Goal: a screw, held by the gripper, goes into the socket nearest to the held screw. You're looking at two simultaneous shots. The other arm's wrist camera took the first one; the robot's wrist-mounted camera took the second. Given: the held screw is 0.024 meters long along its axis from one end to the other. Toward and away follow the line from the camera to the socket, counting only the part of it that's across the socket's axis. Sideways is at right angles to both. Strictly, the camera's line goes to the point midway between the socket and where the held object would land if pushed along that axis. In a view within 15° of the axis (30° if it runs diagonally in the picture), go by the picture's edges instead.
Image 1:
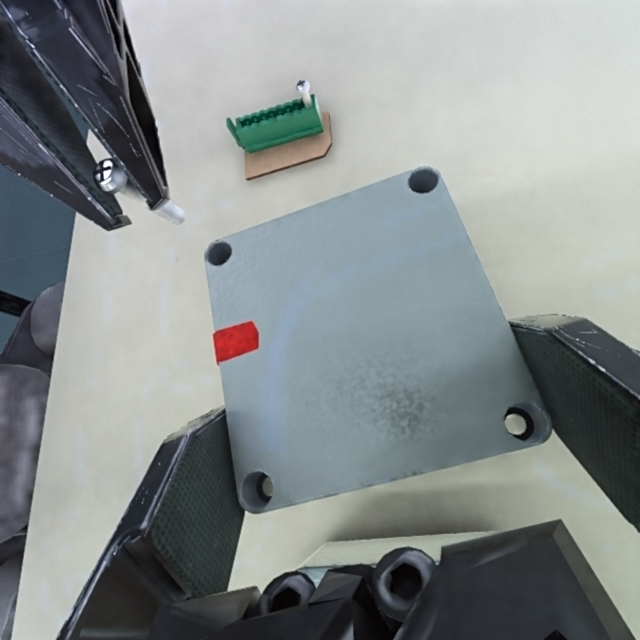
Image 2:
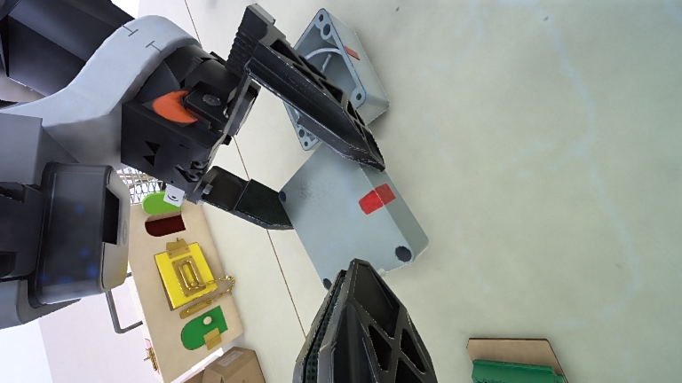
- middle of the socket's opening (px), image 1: (219, 253)
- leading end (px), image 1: (180, 217)
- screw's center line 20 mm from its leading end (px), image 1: (117, 180)
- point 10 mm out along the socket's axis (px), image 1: (201, 237)
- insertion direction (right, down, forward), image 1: [0.25, 0.29, 0.92]
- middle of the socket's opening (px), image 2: (403, 254)
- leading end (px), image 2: (382, 272)
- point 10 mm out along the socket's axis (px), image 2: (394, 262)
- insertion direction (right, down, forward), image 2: [0.62, -0.16, 0.77]
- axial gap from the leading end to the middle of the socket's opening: 20.6 mm
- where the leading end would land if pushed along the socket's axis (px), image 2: (402, 253)
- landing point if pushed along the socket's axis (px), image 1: (220, 254)
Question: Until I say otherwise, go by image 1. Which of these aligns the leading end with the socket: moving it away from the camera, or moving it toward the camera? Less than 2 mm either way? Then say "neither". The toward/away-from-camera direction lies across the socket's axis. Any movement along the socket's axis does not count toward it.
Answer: neither
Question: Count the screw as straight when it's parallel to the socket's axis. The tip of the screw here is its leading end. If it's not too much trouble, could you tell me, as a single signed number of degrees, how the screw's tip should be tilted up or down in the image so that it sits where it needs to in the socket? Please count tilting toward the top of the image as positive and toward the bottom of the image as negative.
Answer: -8°
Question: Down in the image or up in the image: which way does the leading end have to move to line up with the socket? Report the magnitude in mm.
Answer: 0.0 mm
